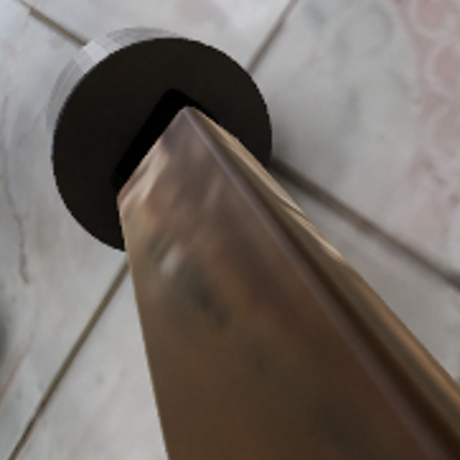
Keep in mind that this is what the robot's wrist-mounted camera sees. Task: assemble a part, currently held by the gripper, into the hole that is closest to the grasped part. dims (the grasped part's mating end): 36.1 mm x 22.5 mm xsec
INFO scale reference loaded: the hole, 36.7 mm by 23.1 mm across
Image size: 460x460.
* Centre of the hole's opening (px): [166, 152]
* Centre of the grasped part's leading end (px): [179, 172]
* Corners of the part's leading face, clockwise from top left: [186, 101], [245, 144], [172, 238], [112, 200]
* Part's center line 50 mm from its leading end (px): [212, 245]
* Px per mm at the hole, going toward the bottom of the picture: 3.1
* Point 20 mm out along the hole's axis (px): [183, 172]
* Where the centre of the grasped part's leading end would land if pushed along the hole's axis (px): [168, 159]
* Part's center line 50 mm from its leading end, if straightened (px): [237, 242]
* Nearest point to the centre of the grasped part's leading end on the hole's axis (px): [177, 165]
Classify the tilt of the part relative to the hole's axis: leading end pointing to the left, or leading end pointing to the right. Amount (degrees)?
Right, 6.3°
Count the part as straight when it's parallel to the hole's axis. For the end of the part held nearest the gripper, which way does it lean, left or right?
left
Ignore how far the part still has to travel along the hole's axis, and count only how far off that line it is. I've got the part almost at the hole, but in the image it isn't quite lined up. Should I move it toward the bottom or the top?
top
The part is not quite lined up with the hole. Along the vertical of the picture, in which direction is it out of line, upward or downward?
Downward
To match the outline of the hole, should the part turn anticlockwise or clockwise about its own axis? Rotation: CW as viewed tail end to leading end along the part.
Anticlockwise
